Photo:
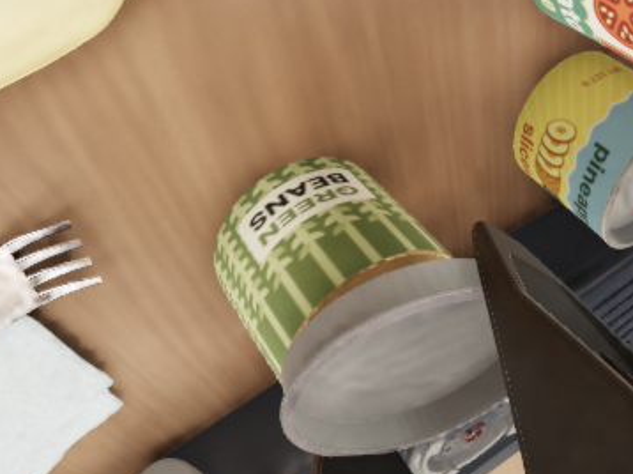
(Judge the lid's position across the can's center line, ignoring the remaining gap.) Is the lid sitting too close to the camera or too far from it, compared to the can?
Too close

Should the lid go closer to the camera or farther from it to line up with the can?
Farther

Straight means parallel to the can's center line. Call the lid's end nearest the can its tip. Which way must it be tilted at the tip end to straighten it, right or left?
left

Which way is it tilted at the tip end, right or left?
right
